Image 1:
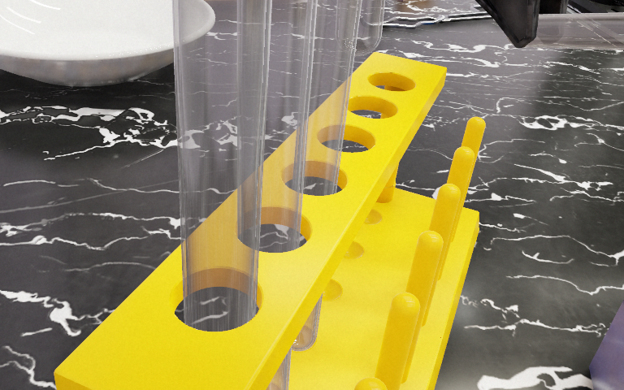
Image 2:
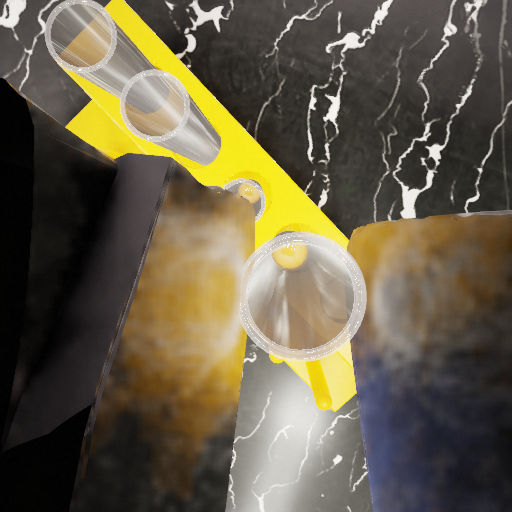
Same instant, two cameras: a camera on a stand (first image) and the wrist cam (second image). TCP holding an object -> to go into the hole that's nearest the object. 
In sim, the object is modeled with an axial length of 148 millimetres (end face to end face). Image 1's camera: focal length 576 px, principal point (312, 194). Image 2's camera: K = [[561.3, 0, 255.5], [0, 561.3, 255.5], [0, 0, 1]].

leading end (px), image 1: (356, 54)
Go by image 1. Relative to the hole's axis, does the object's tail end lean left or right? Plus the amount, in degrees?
3° left
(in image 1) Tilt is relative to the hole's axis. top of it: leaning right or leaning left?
left
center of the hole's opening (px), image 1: (346, 137)
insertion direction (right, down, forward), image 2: [0.01, -0.13, 0.99]
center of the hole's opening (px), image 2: (296, 248)
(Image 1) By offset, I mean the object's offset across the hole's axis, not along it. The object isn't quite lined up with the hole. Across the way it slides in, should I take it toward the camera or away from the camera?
away
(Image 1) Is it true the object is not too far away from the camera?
Yes
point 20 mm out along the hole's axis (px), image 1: (352, 88)
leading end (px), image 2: (289, 250)
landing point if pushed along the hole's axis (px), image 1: (344, 144)
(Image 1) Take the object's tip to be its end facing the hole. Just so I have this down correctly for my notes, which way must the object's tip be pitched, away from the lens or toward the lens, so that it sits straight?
Toward
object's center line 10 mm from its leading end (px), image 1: (359, 25)
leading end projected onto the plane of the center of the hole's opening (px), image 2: (285, 240)
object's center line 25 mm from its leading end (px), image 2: (289, 253)
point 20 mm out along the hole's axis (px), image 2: (299, 253)
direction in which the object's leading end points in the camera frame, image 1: [-0.03, 0.79, 0.61]
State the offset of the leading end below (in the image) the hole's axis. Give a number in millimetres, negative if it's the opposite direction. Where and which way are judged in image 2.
-3.2
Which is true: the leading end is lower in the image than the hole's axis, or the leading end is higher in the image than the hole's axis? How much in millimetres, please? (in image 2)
3.2 mm higher
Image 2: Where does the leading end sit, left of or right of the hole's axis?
left
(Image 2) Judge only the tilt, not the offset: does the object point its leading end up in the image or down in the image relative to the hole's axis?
down
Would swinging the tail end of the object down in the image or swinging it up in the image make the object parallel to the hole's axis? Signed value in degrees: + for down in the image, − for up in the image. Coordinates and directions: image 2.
5
